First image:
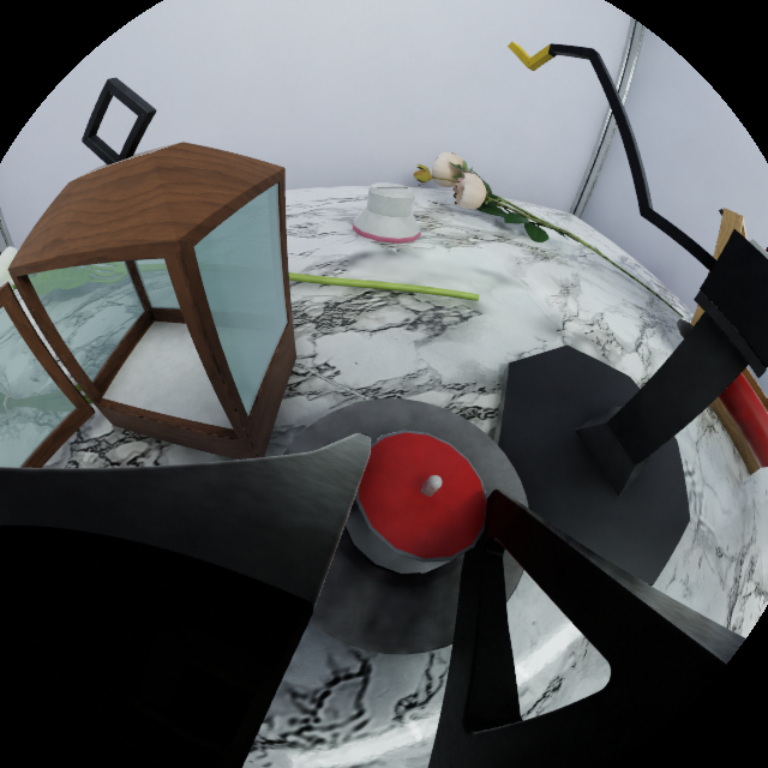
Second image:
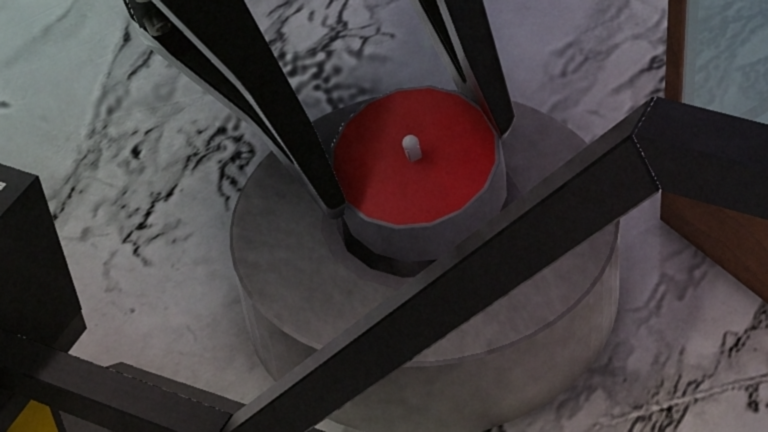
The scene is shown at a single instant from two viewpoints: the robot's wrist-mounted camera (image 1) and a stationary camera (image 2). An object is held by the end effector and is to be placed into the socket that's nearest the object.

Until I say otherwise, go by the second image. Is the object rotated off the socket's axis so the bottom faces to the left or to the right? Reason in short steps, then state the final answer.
Bottom at [422, 189]
20 mm back along its center line: [409, 139]
If it were straight, that would be at [416, 123]
The difference has a component of 8.1 px to the left
At about 4.58 px/mm, that's 8.1 / 4.58 = 1.8 mm
Its back end leans asin(1.8 / 20) = 5° that way, so its bottom points to the right
So: Right

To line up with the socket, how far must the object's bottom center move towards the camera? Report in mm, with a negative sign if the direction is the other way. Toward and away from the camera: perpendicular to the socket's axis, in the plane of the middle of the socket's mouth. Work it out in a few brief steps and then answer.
The second image: bottom at [422, 189], socket at [422, 214]
The first image: bottom at [406, 510], socket at [407, 512]
Let g be the gap along the axis, d the offset away from the second image's camera, and s the offset to the right in the second image
s ≈ 0.6 mm
In the second image it looks 5.7 mm out along the axis: 0.71 g + 0.7 d = 5.7
In the first image it looks 0.5 mm out along the axis: 0.32 g - 0.95 d - 0.01 s = 0.5
Solving: g = 6.4 mm, d = 1.6 mm
So: 1.6

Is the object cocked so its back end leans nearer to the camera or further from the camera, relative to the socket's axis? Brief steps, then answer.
If it were straight, the object would be seen about 46° from end-on
It's seen about 34° from end-on
Its back end leans 46 - 34 = 12° nearer to the camera, so its bottom points further from the camera
So: Nearer

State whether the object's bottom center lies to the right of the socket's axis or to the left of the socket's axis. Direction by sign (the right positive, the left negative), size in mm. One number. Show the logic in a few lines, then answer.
Bottom at [422, 189], socket at [422, 214]
Gap along the axis ≈ 6.4 mm
Pushed straight in, it lands at [425, 209]
Its miss has a component of 2.8 px to the right
Scale that way ≈ 4.35 px/mm
Offset = 2.8 / 4.35 = 0.6 mm
So: 0.6
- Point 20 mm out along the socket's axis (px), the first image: [422, 492]
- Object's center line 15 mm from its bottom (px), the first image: [428, 488]
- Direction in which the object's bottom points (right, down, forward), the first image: [-0.32, 0.69, 0.65]
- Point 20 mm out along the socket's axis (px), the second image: [416, 150]
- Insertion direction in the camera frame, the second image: [0.09, 0.71, 0.70]
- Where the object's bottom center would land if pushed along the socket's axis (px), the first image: [402, 515]

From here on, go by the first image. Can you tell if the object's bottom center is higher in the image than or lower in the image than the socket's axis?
Lower

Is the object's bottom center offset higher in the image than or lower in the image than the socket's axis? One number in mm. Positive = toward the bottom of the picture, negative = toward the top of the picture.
0.9
